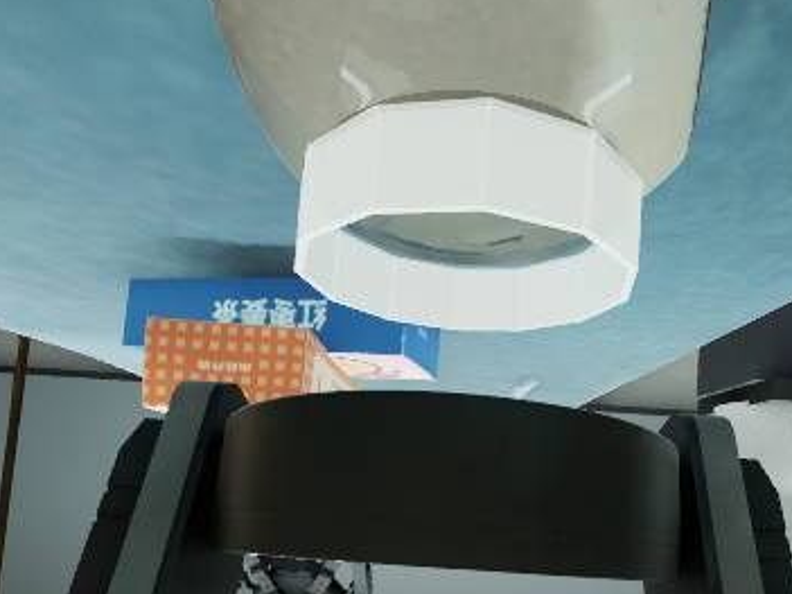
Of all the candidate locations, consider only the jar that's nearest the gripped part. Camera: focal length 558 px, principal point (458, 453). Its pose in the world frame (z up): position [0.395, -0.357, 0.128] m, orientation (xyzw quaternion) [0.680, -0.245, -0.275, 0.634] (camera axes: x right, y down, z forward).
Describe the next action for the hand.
Tilt the gripped part's tail end 8° to the far side, pivoting on its leading end. Shift the gripped part 10.5 mm to the far side. Then guide it straight on.
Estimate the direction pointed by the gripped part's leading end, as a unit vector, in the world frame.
[-0.10, -0.11, -0.99]
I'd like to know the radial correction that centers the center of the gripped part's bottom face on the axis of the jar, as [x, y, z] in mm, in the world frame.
[-7.2, -7.7, 0.0]
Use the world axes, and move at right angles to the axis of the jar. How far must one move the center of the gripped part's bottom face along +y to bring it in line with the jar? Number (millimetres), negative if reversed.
-7.7
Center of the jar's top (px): (464, 286)
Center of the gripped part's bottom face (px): (452, 453)
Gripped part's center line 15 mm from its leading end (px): (445, 552)
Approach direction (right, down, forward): [0.06, -1.00, 0.04]
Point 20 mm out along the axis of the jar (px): (457, 399)
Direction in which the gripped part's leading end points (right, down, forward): [0.07, -0.98, 0.19]
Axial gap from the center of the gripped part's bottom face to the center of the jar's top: 29.9 mm
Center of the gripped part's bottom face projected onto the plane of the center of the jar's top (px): (464, 263)
